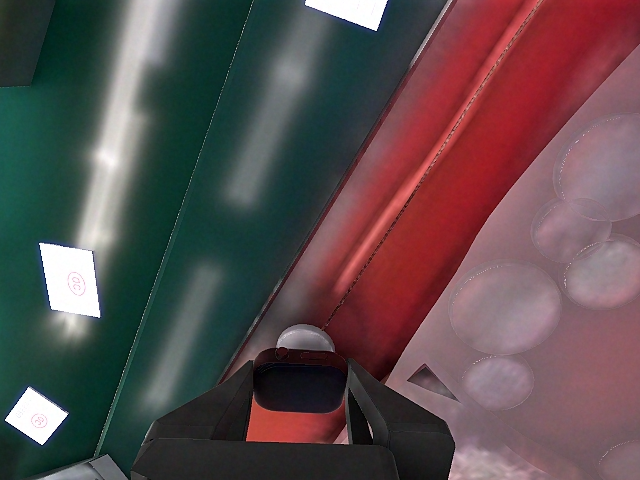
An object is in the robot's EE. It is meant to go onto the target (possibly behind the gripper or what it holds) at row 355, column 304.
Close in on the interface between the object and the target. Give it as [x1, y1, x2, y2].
[230, 290, 380, 440]
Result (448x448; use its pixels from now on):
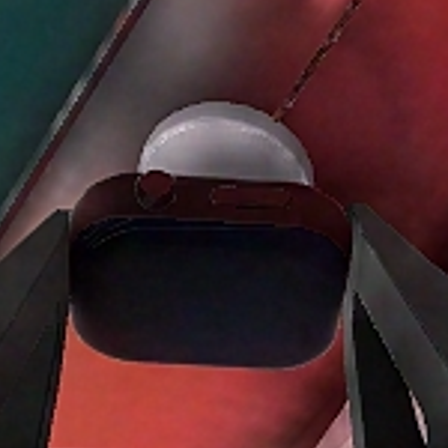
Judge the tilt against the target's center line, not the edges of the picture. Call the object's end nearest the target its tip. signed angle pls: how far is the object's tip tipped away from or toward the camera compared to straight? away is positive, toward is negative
-13°
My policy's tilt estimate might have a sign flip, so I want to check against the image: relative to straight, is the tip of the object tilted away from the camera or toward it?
The tip is tilted toward the camera.
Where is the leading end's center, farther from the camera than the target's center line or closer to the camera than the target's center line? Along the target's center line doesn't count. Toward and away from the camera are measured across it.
farther
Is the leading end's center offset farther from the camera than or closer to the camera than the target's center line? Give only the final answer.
farther
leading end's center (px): [210, 241]
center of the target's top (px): [221, 195]
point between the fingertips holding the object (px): [209, 240]
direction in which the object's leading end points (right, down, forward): [0.02, -0.60, 0.80]
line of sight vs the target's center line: 39°
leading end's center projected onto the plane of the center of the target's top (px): [220, 203]
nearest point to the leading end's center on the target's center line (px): [212, 232]
